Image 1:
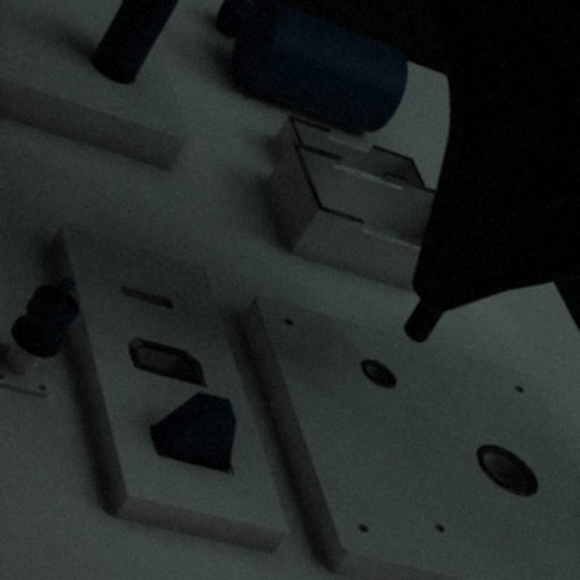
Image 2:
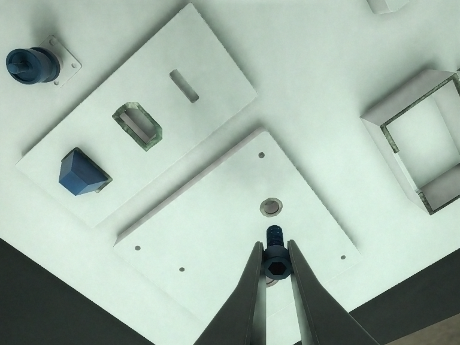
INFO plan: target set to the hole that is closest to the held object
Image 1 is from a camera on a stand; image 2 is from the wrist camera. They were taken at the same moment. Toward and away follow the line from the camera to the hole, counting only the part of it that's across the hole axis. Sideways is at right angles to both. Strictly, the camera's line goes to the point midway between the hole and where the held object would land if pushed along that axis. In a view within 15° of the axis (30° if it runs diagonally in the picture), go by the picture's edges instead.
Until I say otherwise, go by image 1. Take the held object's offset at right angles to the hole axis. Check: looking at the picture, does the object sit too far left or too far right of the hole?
Too far right

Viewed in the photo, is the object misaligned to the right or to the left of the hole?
Right

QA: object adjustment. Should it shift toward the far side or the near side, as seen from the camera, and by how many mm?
Far side, 2.8 mm

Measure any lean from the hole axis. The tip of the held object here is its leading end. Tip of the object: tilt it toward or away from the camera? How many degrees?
Toward, 10°

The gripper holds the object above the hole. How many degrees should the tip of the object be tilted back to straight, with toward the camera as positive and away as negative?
+10°

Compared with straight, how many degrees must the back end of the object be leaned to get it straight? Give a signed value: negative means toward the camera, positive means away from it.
+10°
